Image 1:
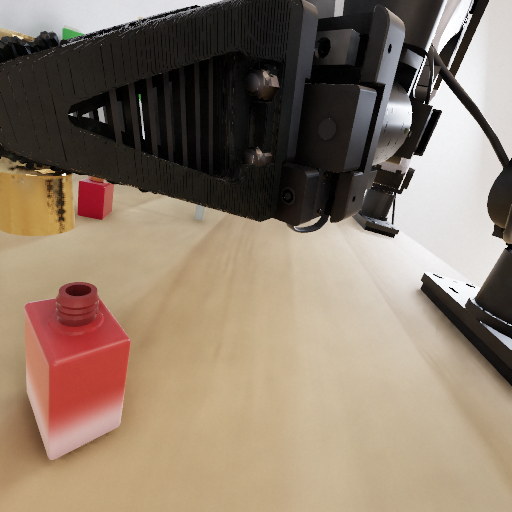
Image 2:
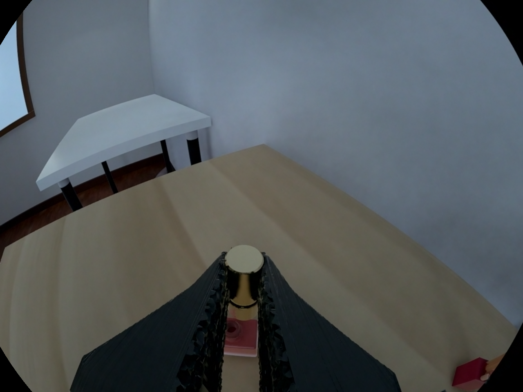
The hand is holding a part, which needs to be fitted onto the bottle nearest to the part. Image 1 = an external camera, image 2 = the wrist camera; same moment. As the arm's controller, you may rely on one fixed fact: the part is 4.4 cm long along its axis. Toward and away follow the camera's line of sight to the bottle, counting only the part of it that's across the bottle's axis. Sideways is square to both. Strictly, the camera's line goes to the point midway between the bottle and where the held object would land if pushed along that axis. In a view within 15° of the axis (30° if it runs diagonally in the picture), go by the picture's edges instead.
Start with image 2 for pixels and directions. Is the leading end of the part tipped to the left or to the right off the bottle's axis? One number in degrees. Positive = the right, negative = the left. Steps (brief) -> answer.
Leading end at (243, 306)
30 mm back along its center line: (244, 277)
If it were straight, that would be at (239, 280)
The difference has a component of 5.1 px to the right
At about 2.31 px/mm, that's 5.1 / 2.31 = 2.2 mm
Its upper end leans asin(2.2 / 30) = 4° that way, so its leading end points to the left
Answer: -4

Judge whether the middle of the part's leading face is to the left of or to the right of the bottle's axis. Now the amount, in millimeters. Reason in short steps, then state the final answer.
Leading end at (243, 306), bottle at (230, 327)
Gap along the axis ≈ 17.8 mm
Pushed straight on, it lands at (245, 316)
Its miss has a component of 17.1 px to the right
Scale that way ≈ 1.63 px/mm
Offset = 17.1 / 1.63 = 10.5 mm
Answer: right, 10.5 mm

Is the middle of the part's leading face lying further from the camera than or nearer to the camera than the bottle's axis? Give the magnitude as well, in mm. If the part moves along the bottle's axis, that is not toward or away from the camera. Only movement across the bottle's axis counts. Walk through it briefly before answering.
Image 2: leading end at (243, 306), bottle at (230, 327)
Image 1: leading end at (38, 225), bottle at (78, 290)
Let g be the gap along the axis, d the offset away from image 2's camera, and s the offset to the right in image 2
s ≈ 10.5 mm
In image 2 it looks 8.6 mm out along the axis: 0.3 g + 0.95 d - 0.12 s = 8.6
In image 1 it looks 18.1 mm out along the axis: 0.85 g - 0.31 d + 0.41 s = 18.1
Solving: g = 17.9 mm, d = 4.7 mm
Answer: further, 4.7 mm

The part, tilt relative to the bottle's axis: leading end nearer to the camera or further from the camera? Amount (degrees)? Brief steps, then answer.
Leading end at (243, 306)
30 mm back along its center line: (244, 277)
If it were straight, that would be at (239, 280)
The difference has a component of 2.7 px further from the camera
At about 1.98 px/mm, that's 2.7 / 1.98 = 1.4 mm
Its upper end leans asin(1.4 / 30) = 3° that way, so its leading end points nearer to the camera
Answer: nearer, 3 degrees
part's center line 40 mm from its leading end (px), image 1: (20, 56)
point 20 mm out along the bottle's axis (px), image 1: (81, 228)
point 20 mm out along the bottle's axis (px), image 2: (226, 317)
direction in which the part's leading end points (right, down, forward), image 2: [-0.07, 0.83, 0.55]
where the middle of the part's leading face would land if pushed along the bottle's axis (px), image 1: (39, 281)

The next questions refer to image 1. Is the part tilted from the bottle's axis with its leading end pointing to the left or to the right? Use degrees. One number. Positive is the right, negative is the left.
5
